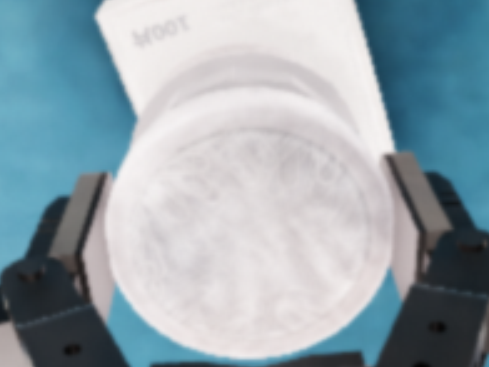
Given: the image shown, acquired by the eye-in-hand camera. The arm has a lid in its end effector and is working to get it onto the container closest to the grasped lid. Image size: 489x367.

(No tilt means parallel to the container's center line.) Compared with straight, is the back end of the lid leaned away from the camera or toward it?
Toward the camera
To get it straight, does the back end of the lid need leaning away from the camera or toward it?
Away from the camera
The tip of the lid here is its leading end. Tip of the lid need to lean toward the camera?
Yes
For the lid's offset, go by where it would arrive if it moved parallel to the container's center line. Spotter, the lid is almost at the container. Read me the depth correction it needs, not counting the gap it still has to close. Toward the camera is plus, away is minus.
-2.7 mm
